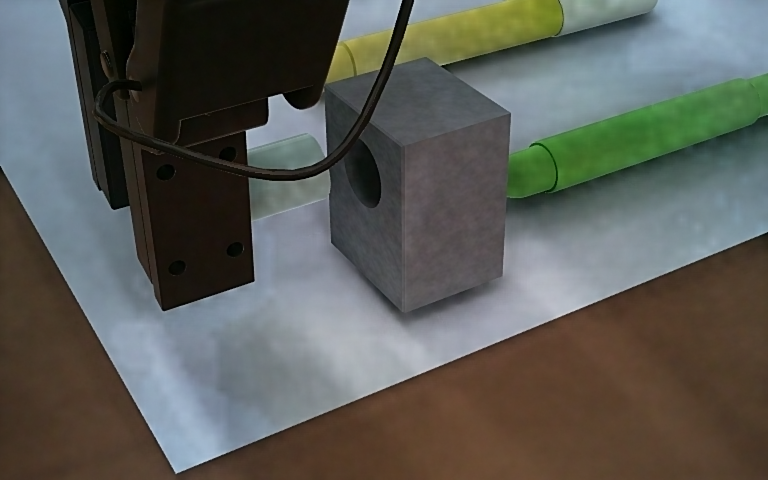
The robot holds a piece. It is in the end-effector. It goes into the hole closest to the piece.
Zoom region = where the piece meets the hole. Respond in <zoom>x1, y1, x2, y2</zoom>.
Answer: <zoom>220, 70, 410, 260</zoom>
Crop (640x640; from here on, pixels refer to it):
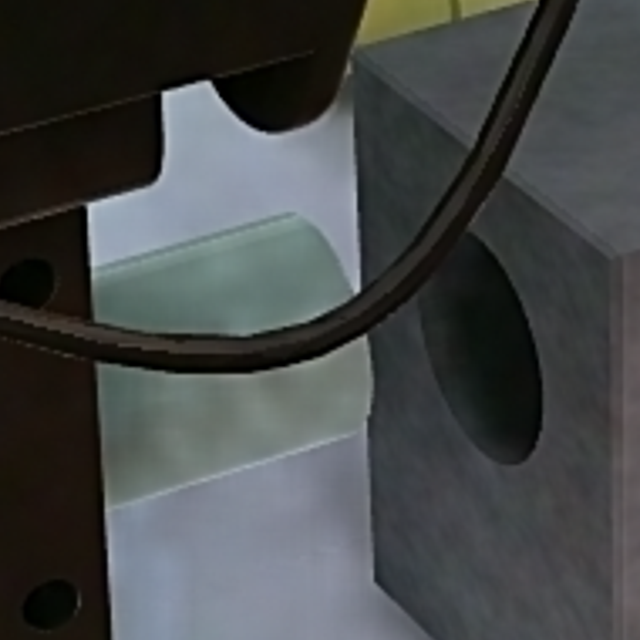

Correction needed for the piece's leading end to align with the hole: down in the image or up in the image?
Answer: down

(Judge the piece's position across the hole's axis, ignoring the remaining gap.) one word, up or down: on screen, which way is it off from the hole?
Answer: up

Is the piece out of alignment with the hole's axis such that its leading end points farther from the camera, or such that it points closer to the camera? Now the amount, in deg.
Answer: closer, 3.3 degrees

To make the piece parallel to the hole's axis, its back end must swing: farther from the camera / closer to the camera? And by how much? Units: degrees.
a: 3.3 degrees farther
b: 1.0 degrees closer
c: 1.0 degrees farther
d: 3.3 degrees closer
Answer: d

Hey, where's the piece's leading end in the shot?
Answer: x=323, y=323

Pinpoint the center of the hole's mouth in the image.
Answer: x=478, y=345

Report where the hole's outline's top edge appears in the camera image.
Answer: x=441, y=225

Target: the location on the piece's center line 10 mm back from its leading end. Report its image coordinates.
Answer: x=184, y=364

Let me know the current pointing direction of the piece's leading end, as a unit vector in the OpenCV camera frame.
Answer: [0.88, -0.29, 0.37]

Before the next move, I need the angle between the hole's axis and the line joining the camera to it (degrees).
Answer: 65.0 degrees

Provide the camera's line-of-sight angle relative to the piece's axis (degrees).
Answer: 70.3 degrees

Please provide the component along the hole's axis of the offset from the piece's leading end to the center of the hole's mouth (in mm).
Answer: 10 mm

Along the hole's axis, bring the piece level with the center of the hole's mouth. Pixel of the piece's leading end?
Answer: x=458, y=282

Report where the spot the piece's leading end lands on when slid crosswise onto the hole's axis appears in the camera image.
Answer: x=344, y=387

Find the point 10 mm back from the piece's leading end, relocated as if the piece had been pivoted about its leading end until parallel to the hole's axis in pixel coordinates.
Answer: x=187, y=364
